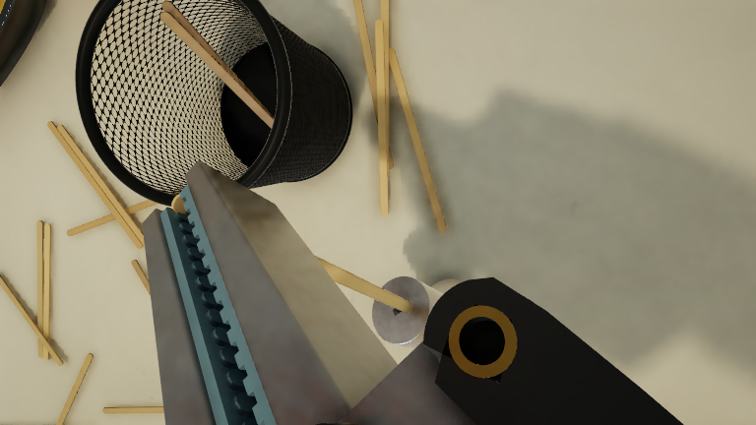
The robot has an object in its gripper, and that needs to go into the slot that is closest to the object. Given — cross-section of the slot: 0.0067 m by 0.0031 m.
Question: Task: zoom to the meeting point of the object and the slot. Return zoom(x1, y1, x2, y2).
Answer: zoom(370, 270, 470, 370)
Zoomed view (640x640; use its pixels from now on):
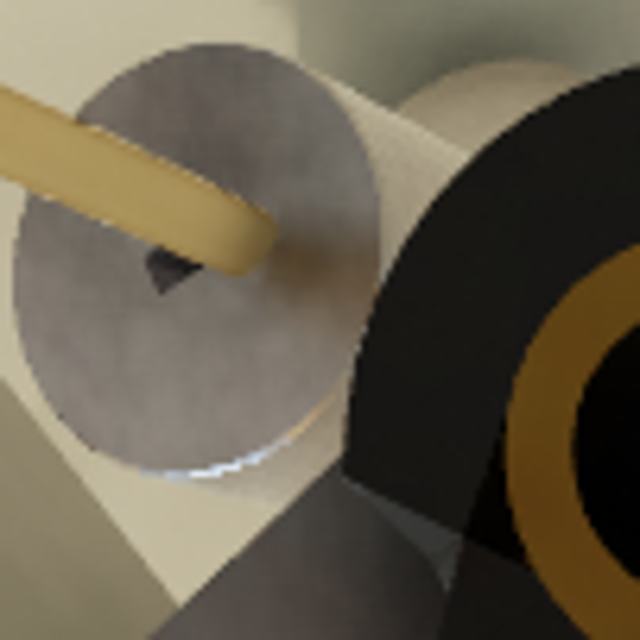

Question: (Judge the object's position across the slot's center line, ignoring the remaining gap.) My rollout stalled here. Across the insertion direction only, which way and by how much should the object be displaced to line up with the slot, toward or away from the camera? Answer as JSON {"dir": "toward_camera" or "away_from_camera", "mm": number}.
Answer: {"dir": "away_from_camera", "mm": 6}

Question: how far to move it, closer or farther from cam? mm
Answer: farther, 6 mm

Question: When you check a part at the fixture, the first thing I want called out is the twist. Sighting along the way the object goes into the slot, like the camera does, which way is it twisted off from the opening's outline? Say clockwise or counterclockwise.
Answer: counterclockwise

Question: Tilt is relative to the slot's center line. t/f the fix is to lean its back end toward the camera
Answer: false

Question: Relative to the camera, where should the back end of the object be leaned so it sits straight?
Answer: Away from the camera
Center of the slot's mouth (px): [189, 251]
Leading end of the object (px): [261, 249]
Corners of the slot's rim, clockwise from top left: [142, 258], [219, 205], [237, 243], [159, 297]
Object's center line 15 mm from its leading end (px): [149, 198]
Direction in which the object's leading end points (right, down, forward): [0.52, 0.39, 0.76]
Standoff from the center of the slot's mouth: 1 mm
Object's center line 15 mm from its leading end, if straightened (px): [140, 198]
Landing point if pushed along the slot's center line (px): [268, 252]
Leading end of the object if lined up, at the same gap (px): [182, 248]
